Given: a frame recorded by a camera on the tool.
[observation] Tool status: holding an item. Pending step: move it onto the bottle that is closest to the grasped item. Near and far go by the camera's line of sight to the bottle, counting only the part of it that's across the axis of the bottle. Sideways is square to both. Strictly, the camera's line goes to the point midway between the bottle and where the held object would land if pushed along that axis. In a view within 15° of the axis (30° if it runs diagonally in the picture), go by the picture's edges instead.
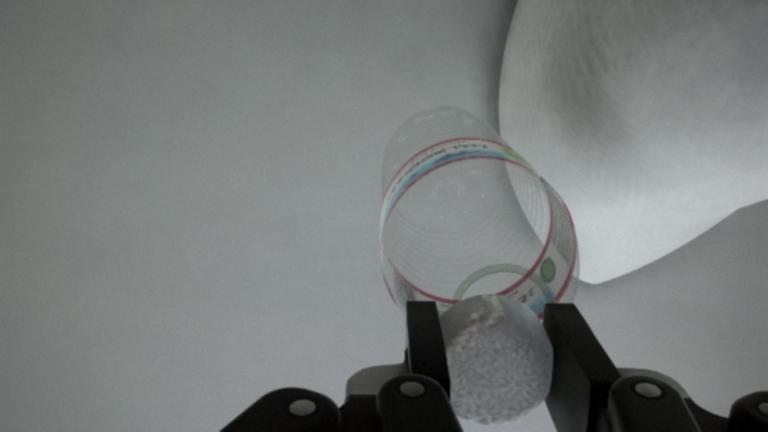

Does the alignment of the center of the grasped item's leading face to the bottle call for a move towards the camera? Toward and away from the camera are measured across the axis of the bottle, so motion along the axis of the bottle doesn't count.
No
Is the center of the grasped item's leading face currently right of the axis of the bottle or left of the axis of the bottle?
Left
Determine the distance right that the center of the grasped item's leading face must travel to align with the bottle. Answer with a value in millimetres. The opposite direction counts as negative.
6.6
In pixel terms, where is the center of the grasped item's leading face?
(486, 349)
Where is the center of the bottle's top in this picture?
(509, 331)
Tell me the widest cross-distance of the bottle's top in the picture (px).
90 px
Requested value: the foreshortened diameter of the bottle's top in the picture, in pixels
80 px
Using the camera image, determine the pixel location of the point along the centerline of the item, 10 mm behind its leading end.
(493, 369)
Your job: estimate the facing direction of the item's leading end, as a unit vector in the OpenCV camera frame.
[-0.01, -0.27, 0.96]
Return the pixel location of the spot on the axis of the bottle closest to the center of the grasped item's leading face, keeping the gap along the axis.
(517, 350)
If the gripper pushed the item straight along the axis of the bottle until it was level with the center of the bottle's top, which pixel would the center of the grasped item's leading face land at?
(480, 330)
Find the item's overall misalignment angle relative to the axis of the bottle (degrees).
1 degree
